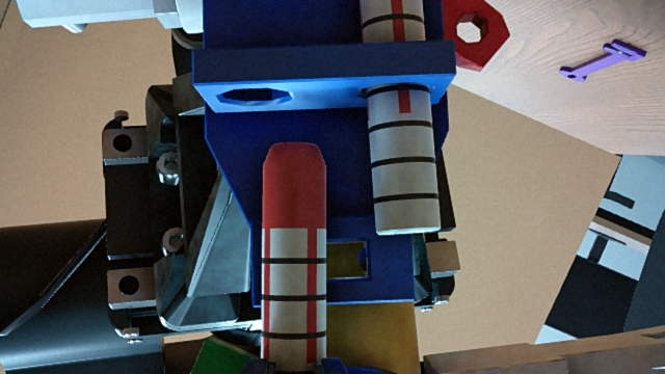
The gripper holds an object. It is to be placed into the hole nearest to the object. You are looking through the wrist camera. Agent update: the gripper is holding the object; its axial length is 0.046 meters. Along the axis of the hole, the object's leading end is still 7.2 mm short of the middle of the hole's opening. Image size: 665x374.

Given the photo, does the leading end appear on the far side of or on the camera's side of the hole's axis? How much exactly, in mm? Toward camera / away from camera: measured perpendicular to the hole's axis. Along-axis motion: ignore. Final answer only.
0 mm

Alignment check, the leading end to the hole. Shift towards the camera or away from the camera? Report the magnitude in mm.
0 mm

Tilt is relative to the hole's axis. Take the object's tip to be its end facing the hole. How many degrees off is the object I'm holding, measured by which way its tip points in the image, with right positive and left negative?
3.1°

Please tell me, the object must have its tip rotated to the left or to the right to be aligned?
To the left.

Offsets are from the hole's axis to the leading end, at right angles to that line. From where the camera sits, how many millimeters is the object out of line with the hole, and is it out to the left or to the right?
5 mm, to the right

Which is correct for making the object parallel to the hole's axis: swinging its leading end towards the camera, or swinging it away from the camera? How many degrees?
away, 1.0°
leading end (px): (294, 145)
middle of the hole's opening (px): (255, 96)
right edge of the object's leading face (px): (322, 145)
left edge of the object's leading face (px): (267, 144)
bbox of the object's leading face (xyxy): [267, 141, 321, 149]
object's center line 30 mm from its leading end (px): (293, 358)
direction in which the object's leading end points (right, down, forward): [0.00, -1.00, 0.09]
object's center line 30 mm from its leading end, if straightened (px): (305, 358)
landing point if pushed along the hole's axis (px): (292, 95)
